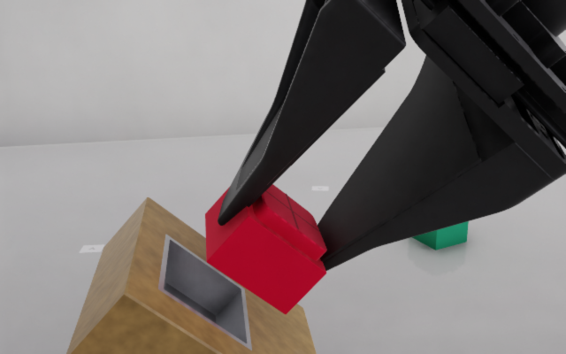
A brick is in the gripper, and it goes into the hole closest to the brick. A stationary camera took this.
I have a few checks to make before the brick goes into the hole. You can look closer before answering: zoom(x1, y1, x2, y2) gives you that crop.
zoom(100, 114, 340, 354)
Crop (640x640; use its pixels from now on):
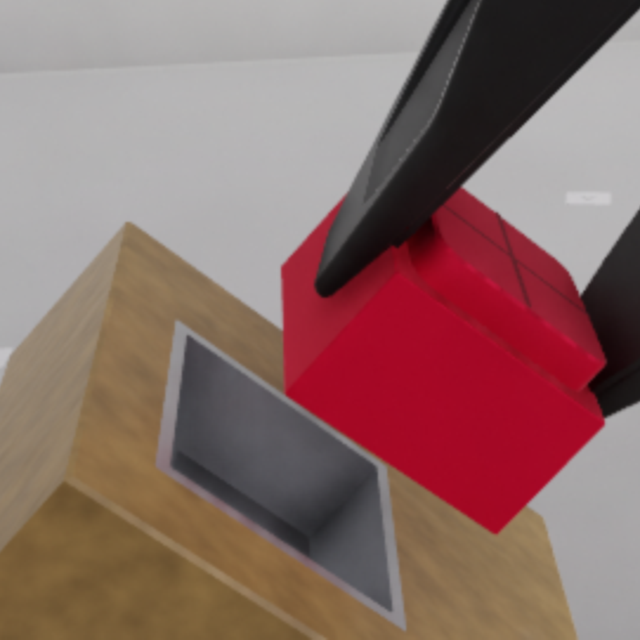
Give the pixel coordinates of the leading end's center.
(383, 395)
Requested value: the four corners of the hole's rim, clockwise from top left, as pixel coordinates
(186, 333), (376, 466), (393, 614), (170, 466)
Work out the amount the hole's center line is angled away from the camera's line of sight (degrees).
66 degrees
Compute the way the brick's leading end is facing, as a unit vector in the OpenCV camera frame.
[-0.66, 0.72, 0.21]
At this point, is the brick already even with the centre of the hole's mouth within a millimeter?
no
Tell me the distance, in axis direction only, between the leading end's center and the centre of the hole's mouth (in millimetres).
15.1 mm
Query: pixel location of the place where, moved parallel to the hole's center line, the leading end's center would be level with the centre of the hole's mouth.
(304, 479)
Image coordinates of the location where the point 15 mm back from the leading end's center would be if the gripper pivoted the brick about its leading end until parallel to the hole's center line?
(463, 309)
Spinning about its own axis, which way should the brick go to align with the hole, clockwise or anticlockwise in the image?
It should go clockwise.
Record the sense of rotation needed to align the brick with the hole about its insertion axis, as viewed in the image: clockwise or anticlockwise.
clockwise
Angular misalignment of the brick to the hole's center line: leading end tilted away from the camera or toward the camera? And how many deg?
away, 1 degree
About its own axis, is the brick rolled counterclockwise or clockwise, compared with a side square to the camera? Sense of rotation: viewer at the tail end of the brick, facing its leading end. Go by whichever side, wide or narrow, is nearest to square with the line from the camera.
counterclockwise
